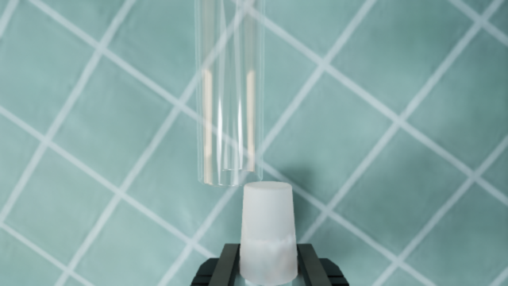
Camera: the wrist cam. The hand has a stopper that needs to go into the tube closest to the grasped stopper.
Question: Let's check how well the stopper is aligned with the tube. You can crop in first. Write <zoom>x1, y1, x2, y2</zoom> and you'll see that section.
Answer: <zoom>110, 46, 350, 286</zoom>
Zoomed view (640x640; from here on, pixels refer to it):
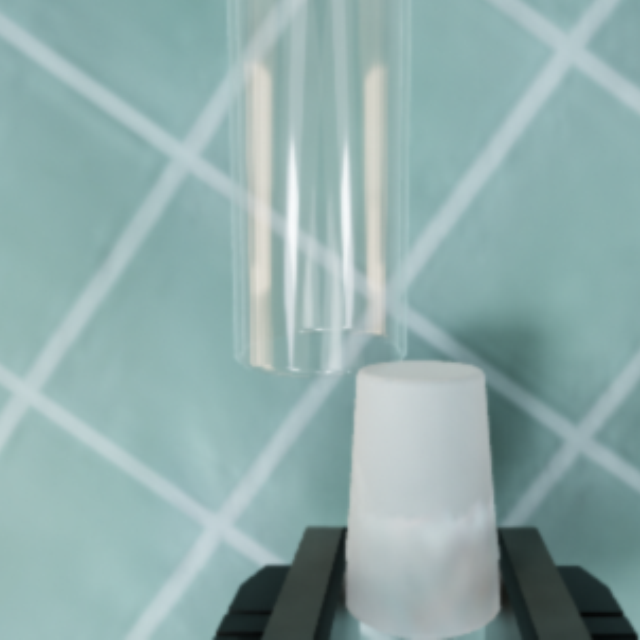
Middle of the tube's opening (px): (321, 352)
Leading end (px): (420, 368)
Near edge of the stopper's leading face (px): (425, 379)
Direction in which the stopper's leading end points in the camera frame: [-0.01, -1.00, 0.02]
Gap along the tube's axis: 3 mm
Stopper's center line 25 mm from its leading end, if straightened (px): (417, 555)
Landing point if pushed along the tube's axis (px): (420, 342)
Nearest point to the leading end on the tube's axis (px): (321, 380)

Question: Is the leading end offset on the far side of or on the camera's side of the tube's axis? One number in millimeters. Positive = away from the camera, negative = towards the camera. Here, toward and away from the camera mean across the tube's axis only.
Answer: 5

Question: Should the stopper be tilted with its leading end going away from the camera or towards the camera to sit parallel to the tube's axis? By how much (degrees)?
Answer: Towards, 8 degrees
